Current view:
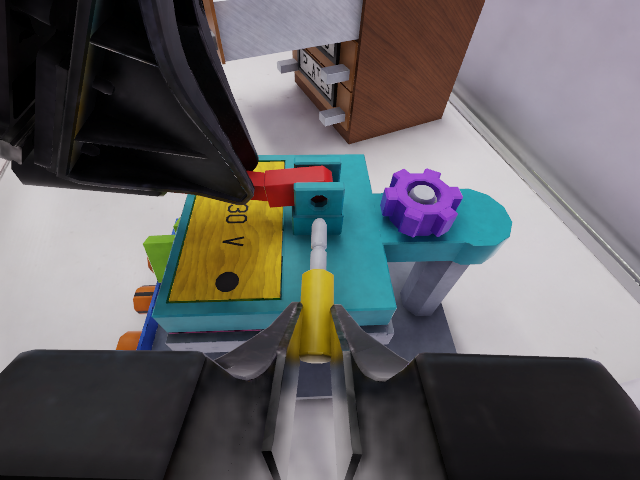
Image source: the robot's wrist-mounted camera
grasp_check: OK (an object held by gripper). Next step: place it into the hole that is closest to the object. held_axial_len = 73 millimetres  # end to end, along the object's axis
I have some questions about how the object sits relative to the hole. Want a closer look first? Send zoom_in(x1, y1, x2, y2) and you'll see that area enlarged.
zoom_in(270, 170, 380, 280)
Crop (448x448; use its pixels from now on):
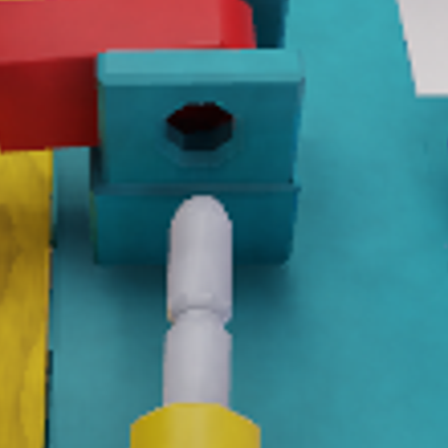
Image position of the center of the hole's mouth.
(200, 134)
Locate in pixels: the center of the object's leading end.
(201, 206)
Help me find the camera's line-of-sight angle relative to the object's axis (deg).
53°
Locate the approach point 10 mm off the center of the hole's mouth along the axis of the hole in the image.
(202, 189)
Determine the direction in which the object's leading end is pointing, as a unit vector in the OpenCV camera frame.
[0.02, -0.83, 0.56]
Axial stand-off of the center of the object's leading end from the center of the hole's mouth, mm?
12.0 mm
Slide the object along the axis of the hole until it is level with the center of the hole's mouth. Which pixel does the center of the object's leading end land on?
(199, 140)
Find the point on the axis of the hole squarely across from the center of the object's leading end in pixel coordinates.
(203, 200)
